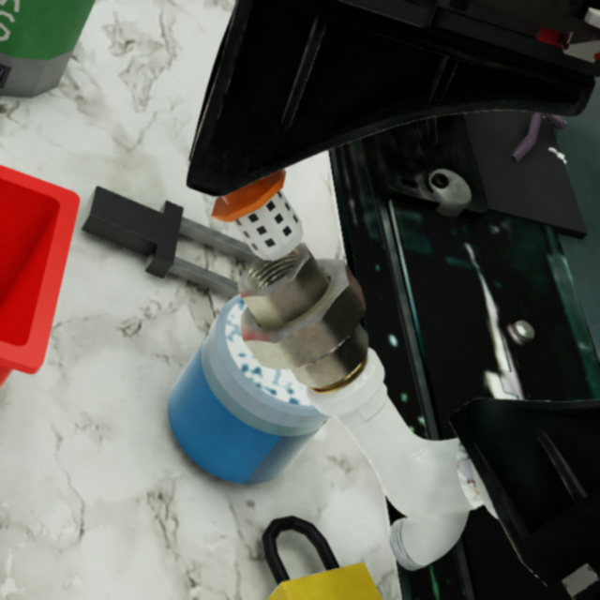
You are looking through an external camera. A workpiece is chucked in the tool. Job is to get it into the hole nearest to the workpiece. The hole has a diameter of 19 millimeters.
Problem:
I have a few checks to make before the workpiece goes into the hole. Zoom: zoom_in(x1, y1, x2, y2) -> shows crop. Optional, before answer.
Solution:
zoom_in(200, 140, 390, 330)
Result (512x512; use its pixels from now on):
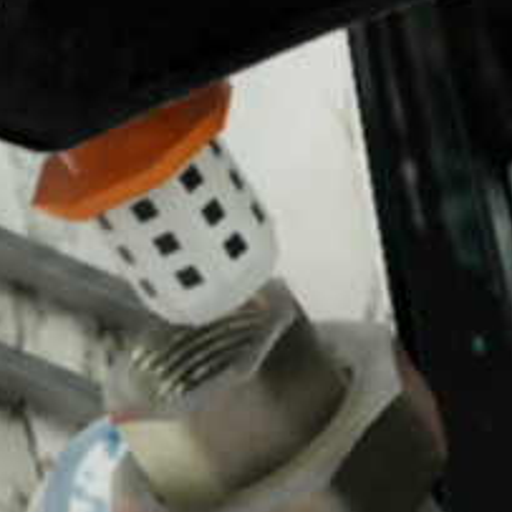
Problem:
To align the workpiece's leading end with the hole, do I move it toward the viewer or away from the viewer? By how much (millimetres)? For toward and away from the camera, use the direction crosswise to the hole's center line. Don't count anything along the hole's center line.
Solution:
Toward, 0.1 mm
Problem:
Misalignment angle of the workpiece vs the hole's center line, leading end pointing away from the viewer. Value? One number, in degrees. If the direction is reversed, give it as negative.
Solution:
-4
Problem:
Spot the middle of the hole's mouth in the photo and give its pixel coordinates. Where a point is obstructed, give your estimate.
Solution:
x=193, y=344
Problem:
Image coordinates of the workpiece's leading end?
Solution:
x=226, y=288
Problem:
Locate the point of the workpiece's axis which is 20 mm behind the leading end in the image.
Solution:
x=139, y=156
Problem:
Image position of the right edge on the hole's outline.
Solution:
x=259, y=300
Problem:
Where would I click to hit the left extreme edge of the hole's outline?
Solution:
x=127, y=389
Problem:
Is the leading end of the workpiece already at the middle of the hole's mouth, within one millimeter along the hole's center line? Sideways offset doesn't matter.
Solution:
No
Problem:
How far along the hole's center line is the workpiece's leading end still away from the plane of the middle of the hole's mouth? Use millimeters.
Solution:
3.7 mm
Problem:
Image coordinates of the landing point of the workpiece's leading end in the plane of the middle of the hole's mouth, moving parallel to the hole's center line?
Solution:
x=242, y=311
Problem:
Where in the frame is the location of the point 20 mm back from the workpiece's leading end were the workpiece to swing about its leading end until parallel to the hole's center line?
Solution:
x=141, y=160
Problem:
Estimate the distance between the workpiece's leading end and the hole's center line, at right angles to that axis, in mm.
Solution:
7.1 mm
